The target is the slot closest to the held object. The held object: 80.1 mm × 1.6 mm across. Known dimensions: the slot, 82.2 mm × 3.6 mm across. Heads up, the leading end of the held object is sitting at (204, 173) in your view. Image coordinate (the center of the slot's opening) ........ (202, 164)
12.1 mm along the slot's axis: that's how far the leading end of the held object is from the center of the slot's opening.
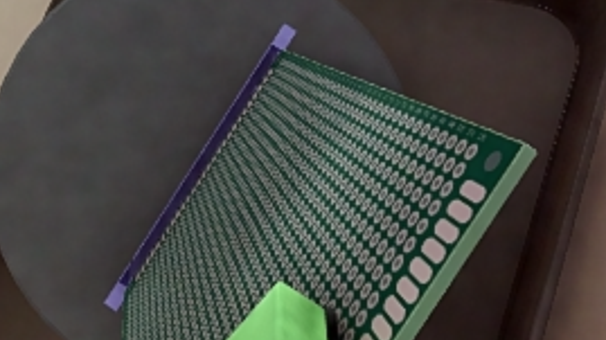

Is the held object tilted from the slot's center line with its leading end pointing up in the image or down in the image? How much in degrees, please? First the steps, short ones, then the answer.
Leading end at (204, 173)
50 mm back along its center line: (228, 235)
If it were straight, that would be at (231, 204)
The difference has a component of 32.2 px down in the image
At about 5.03 px/mm, that's 32.2 / 5.03 = 6.4 mm
Its back end leans asin(6.4 / 50) = 7° that way, so its leading end points up in the image
Final answer: Up, 7°
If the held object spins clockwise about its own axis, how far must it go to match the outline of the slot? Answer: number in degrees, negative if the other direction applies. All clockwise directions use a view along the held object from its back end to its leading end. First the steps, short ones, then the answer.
Across its leading end, its midline runs from (126, 293) to (284, 51)
Matched to the slot, that would run from (124, 292) to (286, 52)
So it's rolled about 1° counterclockwise
Final answer: 1
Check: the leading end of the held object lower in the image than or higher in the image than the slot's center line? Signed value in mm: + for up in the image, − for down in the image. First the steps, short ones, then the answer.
Leading end at (204, 173), slot at (202, 164)
Gap along the axis ≈ 12.1 mm
Pushed straight in, it lands at (200, 167)
Its miss has a component of 3.2 px down in the image
Scale that way ≈ 3.48 px/mm
Offset = 3.2 / 3.48 = 0.9 mm
Final answer: -0.9
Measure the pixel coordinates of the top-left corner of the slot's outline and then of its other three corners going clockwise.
(272, 44), (282, 50), (129, 289), (118, 282)
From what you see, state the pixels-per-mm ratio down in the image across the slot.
3.5
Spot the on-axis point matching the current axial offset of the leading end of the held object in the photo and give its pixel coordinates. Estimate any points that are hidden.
(206, 169)
